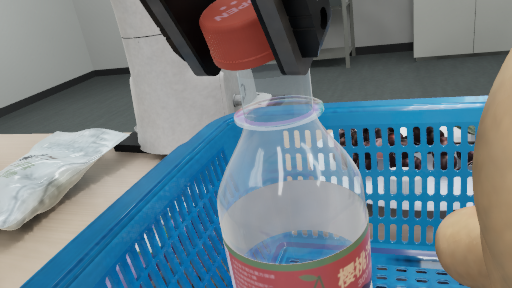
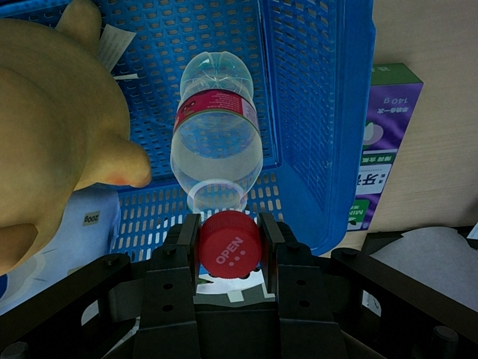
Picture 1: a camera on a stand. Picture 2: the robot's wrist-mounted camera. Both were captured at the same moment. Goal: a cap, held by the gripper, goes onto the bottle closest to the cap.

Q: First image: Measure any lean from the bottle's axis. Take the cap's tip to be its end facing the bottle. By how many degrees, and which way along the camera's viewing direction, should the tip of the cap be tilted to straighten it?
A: 18° toward the camera
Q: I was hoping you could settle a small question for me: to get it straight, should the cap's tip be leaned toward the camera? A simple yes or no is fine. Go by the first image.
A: Yes
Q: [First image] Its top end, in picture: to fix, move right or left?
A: right
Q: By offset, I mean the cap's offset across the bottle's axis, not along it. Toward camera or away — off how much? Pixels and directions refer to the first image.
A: 3 mm away from the camera.
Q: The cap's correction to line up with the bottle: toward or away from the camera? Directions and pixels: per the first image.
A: Toward
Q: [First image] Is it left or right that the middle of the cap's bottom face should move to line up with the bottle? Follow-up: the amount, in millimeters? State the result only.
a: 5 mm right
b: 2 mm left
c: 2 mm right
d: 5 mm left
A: a
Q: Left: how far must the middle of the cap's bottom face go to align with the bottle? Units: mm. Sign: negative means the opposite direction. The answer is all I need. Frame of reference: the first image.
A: -5
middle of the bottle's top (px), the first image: [278, 109]
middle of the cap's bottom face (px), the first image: [253, 45]
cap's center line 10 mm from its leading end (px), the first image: [244, 19]
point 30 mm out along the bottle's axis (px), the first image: [266, 22]
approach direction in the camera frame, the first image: [0.15, 0.91, 0.39]
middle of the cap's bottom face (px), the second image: [229, 236]
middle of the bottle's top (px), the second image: [217, 202]
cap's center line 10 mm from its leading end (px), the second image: [230, 248]
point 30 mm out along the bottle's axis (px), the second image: [217, 249]
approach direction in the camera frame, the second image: [-0.05, -0.68, 0.73]
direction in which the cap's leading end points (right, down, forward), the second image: [-0.05, -0.39, 0.92]
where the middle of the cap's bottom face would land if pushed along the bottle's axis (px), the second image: [228, 202]
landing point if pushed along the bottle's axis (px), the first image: [263, 109]
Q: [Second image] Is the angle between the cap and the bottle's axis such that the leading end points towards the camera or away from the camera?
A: away
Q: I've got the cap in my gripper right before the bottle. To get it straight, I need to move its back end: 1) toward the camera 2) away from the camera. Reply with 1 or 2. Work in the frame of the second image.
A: 2
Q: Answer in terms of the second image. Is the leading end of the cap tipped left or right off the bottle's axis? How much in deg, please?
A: 0°
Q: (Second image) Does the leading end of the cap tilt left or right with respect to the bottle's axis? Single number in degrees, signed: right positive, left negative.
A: 0
